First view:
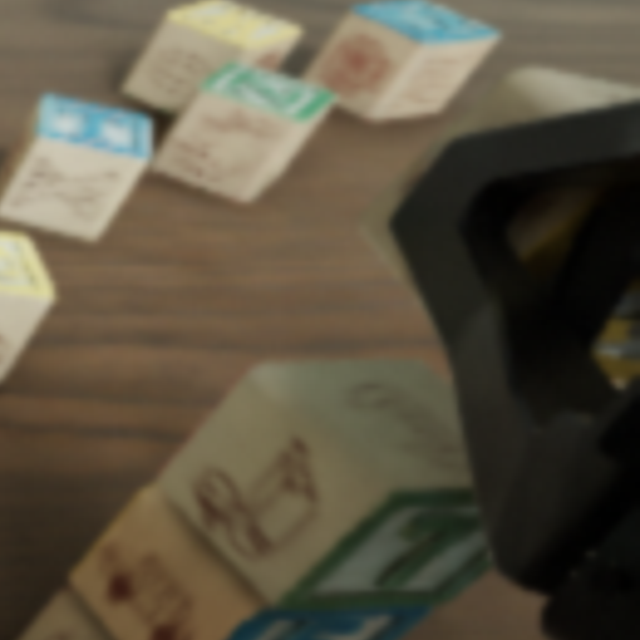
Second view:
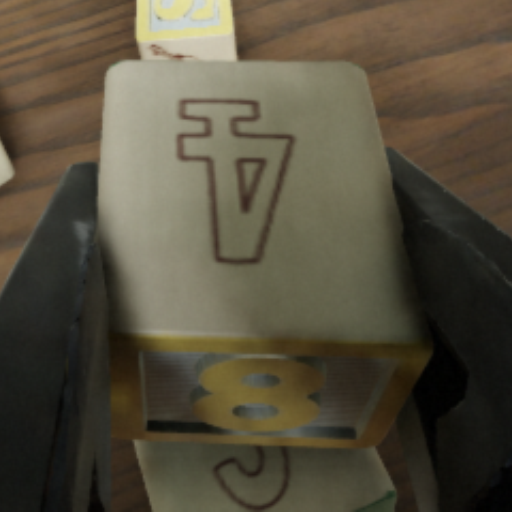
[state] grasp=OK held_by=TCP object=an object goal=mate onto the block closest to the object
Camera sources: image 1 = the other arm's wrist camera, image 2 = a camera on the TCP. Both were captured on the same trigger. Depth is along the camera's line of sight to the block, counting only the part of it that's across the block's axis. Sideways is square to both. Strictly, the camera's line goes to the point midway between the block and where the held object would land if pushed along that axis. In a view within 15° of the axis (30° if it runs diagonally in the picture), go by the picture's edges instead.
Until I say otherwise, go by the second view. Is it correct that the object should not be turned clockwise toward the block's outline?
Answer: Yes
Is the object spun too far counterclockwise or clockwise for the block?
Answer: Clockwise
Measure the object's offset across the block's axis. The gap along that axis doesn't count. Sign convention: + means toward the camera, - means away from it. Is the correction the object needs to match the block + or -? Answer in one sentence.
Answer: The correction is +.
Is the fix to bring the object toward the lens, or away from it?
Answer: Toward the lens, 5 mm.
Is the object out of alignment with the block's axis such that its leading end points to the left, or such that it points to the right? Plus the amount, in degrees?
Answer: left, 7°
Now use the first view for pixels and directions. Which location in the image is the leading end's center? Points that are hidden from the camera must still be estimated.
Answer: (496, 304)
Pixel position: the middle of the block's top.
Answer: (412, 419)
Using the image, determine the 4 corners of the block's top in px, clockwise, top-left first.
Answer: (252, 360), (422, 354), (591, 484), (400, 491)
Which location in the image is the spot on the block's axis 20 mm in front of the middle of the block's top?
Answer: (507, 323)
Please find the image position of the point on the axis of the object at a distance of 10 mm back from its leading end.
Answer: (558, 253)
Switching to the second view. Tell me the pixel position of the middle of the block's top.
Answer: (238, 407)
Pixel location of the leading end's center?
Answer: (231, 304)
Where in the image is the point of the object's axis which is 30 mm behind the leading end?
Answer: (246, 178)
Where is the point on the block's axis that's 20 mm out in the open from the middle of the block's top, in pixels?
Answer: (226, 351)
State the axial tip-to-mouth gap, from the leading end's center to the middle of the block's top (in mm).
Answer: 20 mm
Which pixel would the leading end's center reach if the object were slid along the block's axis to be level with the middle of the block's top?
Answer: (242, 362)
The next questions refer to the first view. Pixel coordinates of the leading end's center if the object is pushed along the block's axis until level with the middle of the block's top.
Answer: (404, 398)
